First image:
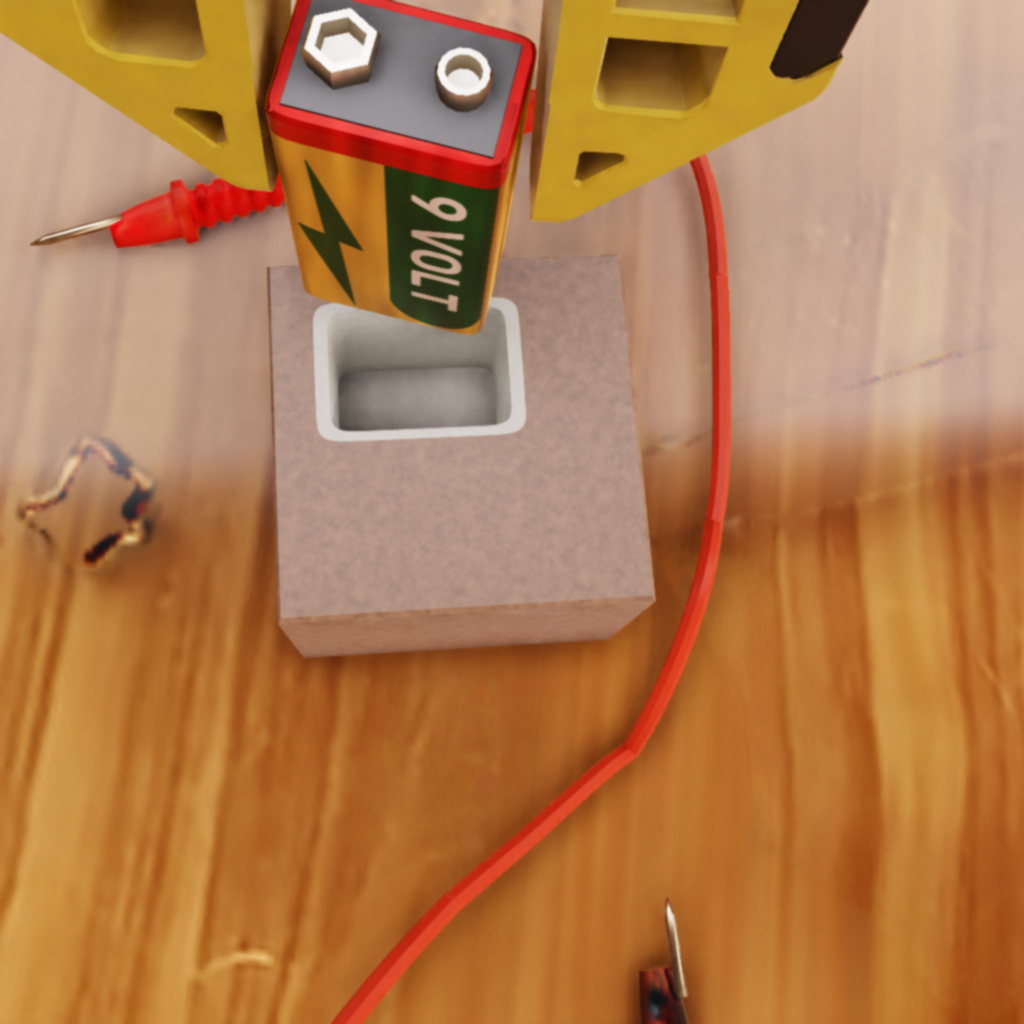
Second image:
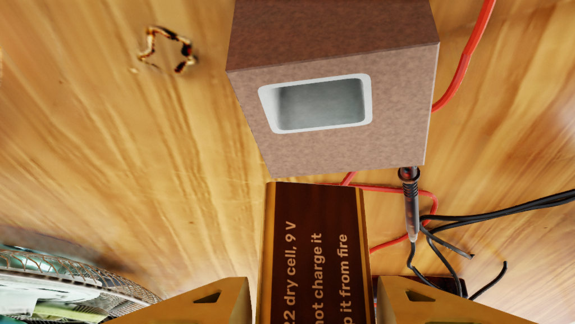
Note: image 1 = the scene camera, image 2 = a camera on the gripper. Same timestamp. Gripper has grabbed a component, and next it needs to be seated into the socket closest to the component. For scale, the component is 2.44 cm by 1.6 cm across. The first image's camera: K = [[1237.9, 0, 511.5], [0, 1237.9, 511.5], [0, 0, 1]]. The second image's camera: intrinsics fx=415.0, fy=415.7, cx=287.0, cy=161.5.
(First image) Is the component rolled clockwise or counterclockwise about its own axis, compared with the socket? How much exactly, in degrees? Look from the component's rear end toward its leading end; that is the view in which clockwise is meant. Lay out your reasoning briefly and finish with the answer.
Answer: Across its leading end, its midline runs from (315, 241) to (494, 286)
Matched to the socket, that would run from (312, 267) to (496, 260)
So it's rolled about 17° clockwise
Answer: 17° clockwise

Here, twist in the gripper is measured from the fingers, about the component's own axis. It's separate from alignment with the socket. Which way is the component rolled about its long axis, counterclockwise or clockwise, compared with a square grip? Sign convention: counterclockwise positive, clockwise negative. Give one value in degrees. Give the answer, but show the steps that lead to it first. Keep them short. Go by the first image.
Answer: Across its leading end, its midline runs from (315, 241) to (494, 286)
Square in the fingers, that would run from (312, 255) to (496, 272)
So it's rolled about 10° clockwise
Answer: -10

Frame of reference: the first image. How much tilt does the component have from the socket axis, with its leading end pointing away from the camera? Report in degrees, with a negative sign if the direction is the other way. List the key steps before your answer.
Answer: If it were straight, the component would be seen about 24° from end-on
It's seen about 24° from end-on
Its rear end leans 24 - 24 = 0°
Answer: 0

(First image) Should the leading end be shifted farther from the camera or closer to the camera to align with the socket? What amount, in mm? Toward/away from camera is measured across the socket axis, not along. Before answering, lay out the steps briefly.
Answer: The first image: leading end at (405, 264), socket at (419, 368)
The second image: leading end at (310, 197), socket at (317, 106)
Let g be the gap along the axis, d the offset away from the first image's camera, and s the offset to the right in the first image
s ≈ -2.1 mm
In the first image it looks 13.7 mm out along the axis: 0.34 g + 0.94 d + 0.01 s = 13.7
In the second image it looks 23.1 mm out along the axis: 0.75 g - 0.66 d - 0.04 s = 23.1
Solving: g = 33.0 mm, d = 2.7 mm
Answer: 2.7 mm closer

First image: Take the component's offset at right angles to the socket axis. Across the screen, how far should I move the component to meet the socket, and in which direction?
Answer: 2.1 mm to the right

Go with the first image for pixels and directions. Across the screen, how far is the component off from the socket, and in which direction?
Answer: 2.1 mm to the left
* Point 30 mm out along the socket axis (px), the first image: (420, 293)
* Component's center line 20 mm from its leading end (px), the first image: (404, 194)
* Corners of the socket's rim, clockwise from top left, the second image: (263, 89), (362, 76), (365, 121), (278, 131)
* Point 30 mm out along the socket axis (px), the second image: (319, 191)
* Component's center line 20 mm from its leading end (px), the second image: (311, 274)
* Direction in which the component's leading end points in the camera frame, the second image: [0.02, -0.83, 0.55]
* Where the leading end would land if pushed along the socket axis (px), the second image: (309, 100)
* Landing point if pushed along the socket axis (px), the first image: (406, 351)

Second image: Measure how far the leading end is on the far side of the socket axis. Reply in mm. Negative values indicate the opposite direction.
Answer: -2.6

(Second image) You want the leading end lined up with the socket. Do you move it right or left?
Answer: Right

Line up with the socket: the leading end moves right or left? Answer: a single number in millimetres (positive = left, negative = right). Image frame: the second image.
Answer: -2.3
